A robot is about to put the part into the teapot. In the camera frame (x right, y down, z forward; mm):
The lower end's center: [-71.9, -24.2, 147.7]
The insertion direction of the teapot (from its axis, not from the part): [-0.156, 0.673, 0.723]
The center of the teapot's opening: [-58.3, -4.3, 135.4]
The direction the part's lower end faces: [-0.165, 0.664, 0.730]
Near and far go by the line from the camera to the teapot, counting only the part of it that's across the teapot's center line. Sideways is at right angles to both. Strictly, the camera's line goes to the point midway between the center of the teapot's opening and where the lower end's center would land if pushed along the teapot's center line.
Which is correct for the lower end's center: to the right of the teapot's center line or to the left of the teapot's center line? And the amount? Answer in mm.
Left, 3 mm
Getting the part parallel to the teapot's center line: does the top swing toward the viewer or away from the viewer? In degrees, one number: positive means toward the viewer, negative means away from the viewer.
-0.8
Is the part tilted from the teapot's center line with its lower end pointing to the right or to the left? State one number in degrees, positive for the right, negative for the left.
-0.2
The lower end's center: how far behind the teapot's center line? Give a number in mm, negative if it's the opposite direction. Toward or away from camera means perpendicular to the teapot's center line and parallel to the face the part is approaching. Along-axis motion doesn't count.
27
